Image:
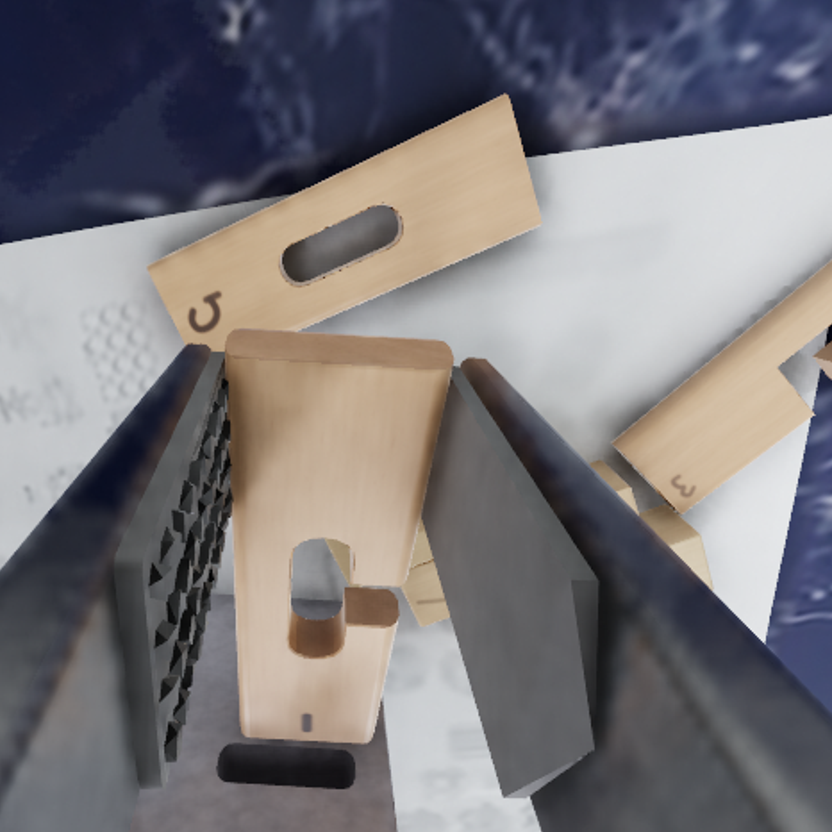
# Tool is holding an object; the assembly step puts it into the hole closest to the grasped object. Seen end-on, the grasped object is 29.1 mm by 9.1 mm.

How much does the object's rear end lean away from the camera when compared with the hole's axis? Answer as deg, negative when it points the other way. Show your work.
Leading end at (307,722)
50 mm back along its center line: (320,564)
If it were straight, that would be at (320,519)
The difference has a component of 36.1 px closer to the camera
At about 2.74 px/mm, that's 36.1 / 2.74 = 13.2 mm
Its rear end leans asin(13.2 / 50) = 15° that way, so its leading end points farther from the camera
Final answer: -15

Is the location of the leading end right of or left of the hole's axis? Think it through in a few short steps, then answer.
Leading end at (307,722), hole at (286,765)
Gap along the axis ≈ 11.2 mm
Pushed straight in, it lands at (304,759)
Its miss has a component of 17.9 px right
Scale that way ≈ 4.44 px/mm
Offset = 17.9 / 4.44 = 4.0 mm
Final answer: Right

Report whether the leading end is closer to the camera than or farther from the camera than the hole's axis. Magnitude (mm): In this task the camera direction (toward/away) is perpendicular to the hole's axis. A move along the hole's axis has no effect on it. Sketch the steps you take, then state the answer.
Leading end at (307,722), hole at (286,765)
Gap along the axis ≈ 11.2 mm
Pushed straight in, it lands at (304,759)
Its miss has a component of 6.7 px farther from the camera
Scale that way ≈ 3.6 px/mm
Offset = 6.7 / 3.6 = 1.9 mm
Final answer: Farther, 1.9 mm
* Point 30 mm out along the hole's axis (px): (292,658)
